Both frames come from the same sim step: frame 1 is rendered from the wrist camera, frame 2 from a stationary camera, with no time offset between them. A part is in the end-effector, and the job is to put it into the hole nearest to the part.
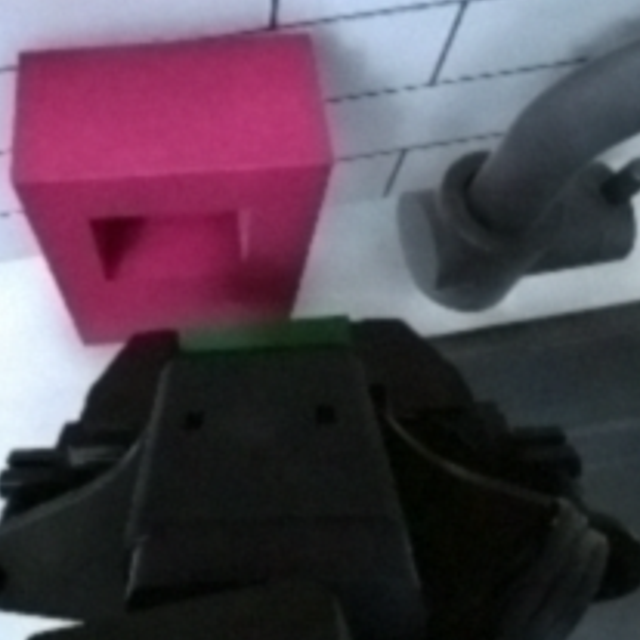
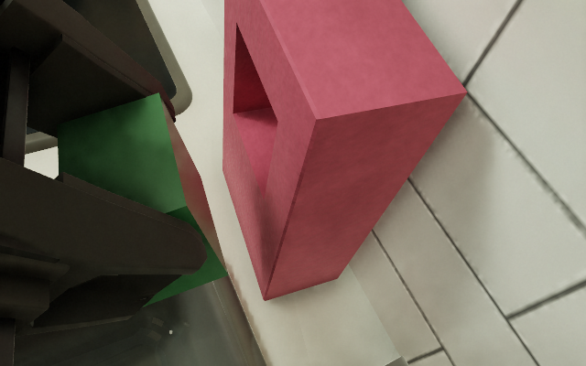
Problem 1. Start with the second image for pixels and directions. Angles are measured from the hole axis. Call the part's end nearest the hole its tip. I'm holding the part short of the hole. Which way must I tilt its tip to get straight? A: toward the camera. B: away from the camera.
B

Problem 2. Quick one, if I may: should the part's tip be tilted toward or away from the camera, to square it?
Away

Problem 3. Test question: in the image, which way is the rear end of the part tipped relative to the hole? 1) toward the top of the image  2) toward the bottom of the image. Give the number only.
2

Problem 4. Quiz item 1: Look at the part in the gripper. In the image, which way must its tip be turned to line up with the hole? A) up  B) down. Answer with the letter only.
B

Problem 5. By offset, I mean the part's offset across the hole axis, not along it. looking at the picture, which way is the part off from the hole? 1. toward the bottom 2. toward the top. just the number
1

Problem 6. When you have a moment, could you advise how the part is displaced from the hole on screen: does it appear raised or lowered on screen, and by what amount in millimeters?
Lowered, 17.0 mm

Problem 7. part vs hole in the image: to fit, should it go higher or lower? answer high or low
high

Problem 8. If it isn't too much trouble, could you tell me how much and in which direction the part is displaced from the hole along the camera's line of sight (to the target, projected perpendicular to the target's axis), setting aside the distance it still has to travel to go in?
11.5 mm toward the camera
